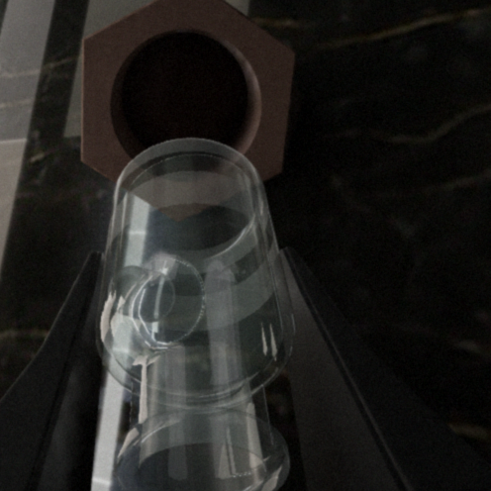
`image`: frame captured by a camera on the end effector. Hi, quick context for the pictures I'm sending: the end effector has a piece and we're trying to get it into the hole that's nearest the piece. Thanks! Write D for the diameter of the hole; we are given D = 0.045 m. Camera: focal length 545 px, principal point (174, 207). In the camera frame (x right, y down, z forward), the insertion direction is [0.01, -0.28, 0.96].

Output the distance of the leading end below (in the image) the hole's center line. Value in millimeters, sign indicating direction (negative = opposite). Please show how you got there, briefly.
Leading end at (188, 198), hole at (185, 108)
Gap along the axis ≈ 9.7 mm
Pushed straight in, it lands at (188, 190)
Its miss has a component of 81.9 px down in the image
Scale that way ≈ 3.26 px/mm
Offset = 81.9 / 3.26 = 25.1 mm
=> 25.1
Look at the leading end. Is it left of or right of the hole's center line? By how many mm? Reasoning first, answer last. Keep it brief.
Leading end at (188, 198), hole at (185, 108)
Gap along the axis ≈ 9.7 mm
Pushed straight in, it lands at (188, 190)
Its miss has a component of 3.1 px right
Scale that way ≈ 3.29 px/mm
Offset = 3.1 / 3.29 = 0.9 mm
=> Right, 0.9 mm
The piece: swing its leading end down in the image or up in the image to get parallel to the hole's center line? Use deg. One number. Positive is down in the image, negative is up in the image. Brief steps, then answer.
Leading end at (188, 198)
50 mm back along its center line: (195, 334)
If it were straight, that would be at (192, 262)
The difference has a component of 79.3 px down in the image
At about 4.28 px/mm, that's 79.3 / 4.28 = 18.5 mm
Its tail end leans asin(18.5 / 50) = 22° that way, so its leading end points up in the image
=> 22
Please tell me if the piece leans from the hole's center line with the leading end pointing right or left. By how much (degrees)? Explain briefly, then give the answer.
Leading end at (188, 198)
50 mm back along its center line: (195, 334)
If it were straight, that would be at (192, 262)
The difference has a component of 3.9 px right
At about 4.69 px/mm, that's 3.9 / 4.69 = 0.8 mm
Its tail end leans asin(0.8 / 50) = 1° that way, so its leading end points left
=> Left, 1°
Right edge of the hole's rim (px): (261, 108)
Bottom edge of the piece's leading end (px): (187, 252)
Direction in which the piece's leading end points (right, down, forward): [-0.01, -0.62, 0.79]
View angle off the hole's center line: 6°
